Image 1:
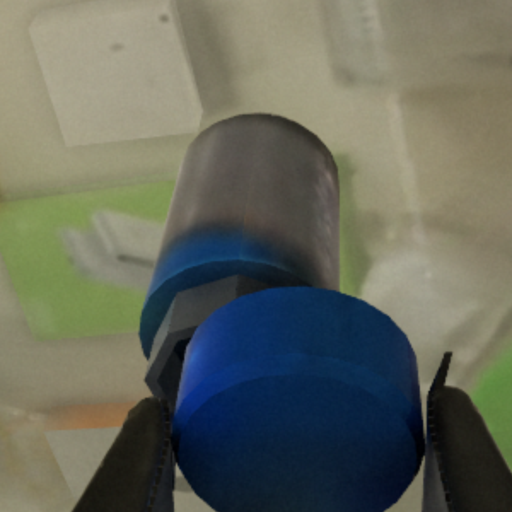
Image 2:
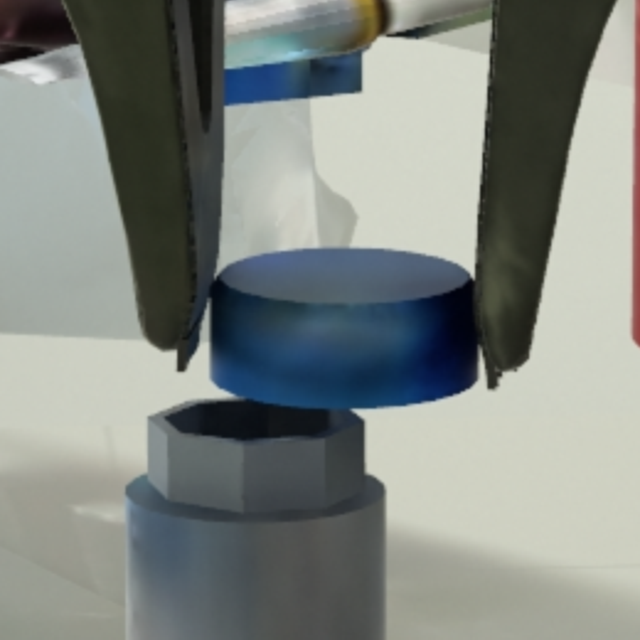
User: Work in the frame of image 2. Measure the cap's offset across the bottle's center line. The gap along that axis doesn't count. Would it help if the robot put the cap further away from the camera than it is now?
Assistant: No
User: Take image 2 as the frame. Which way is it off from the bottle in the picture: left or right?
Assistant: Right
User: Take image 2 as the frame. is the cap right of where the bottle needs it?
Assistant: yes
